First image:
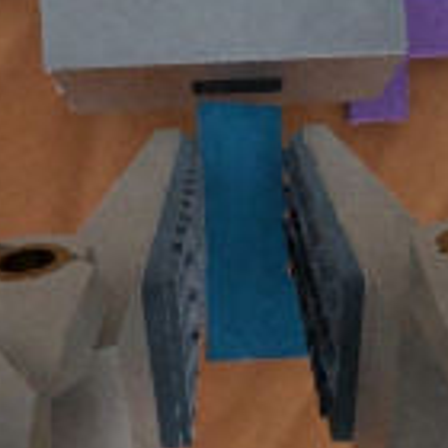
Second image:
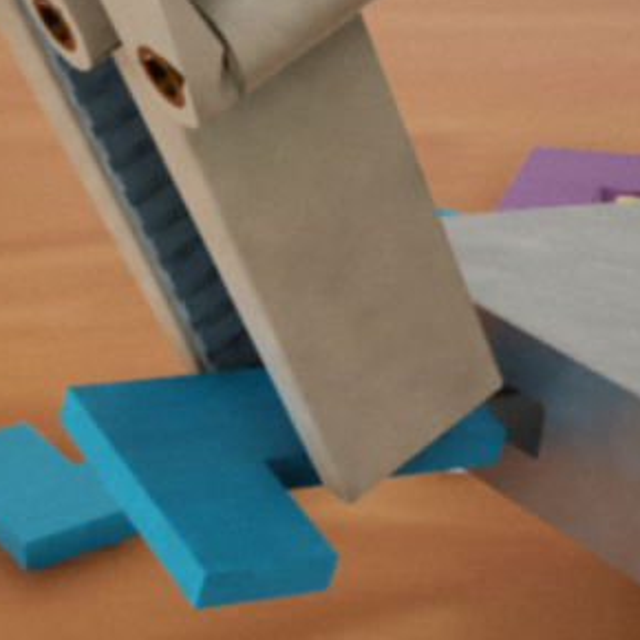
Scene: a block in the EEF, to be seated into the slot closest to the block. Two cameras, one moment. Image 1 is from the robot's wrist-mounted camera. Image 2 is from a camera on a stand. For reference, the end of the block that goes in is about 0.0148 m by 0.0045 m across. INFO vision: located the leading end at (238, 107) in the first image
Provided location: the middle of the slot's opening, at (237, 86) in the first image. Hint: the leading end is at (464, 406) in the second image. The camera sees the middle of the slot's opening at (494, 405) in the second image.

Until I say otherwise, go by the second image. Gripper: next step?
Twist the block 14° counterclockwise, as seen from its back end. Then push it straight in.
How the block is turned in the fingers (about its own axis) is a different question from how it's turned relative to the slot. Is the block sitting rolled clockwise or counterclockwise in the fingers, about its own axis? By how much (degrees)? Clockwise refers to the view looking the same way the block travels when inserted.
16° clockwise
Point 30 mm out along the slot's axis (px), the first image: (249, 253)
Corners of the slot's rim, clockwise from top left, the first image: (191, 81), (284, 77), (281, 91), (193, 95)
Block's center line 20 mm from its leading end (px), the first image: (242, 219)
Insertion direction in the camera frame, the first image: [-0.07, -1.00, 0.04]
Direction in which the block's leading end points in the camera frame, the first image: [-0.04, -1.00, 0.05]
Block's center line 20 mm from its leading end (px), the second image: (306, 424)
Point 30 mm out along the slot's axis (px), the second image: (260, 435)
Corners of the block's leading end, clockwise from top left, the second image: (434, 349), (507, 430), (495, 465), (422, 383)
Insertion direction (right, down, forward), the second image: [0.84, -0.07, 0.54]
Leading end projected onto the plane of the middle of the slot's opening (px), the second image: (493, 402)
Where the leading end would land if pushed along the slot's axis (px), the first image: (236, 86)
